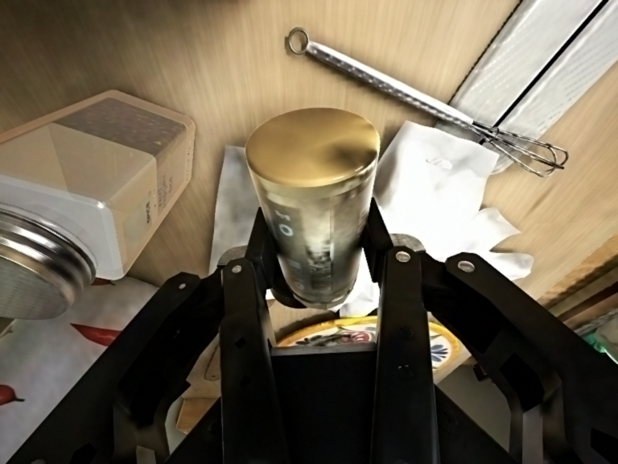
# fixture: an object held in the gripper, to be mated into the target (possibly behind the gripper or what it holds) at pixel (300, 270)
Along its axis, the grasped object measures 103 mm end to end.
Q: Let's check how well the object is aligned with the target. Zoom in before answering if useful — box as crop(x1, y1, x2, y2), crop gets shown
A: crop(120, 60, 450, 390)
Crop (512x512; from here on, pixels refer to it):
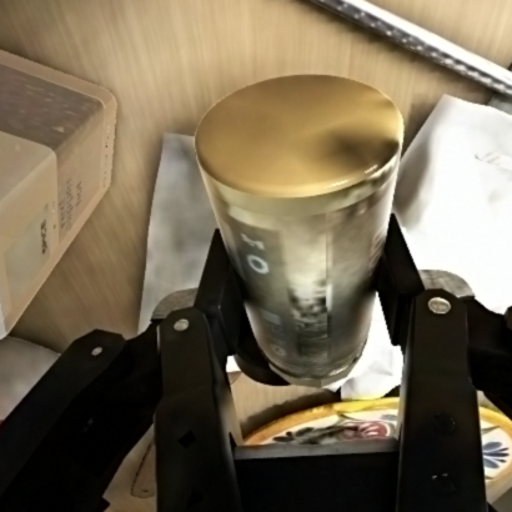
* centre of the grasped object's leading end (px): (312, 338)
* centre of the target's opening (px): (281, 327)
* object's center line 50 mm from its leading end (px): (307, 267)
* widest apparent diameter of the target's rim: 93 px
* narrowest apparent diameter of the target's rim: 70 px
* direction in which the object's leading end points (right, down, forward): [0.08, 0.62, 0.78]
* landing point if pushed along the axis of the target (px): (312, 353)
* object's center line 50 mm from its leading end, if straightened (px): (315, 245)
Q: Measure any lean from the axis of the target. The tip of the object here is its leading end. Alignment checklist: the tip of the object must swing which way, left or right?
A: left
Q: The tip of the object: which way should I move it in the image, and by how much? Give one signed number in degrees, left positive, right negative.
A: 4°
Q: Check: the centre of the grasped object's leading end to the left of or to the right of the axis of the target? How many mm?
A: right, 14.6 mm
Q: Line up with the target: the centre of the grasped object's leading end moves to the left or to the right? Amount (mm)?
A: left, 14.6 mm
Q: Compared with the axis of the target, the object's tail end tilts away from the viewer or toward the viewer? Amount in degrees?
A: toward, 13°
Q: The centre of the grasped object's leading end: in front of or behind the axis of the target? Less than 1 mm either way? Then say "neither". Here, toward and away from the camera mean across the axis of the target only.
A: in front
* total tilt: 13°
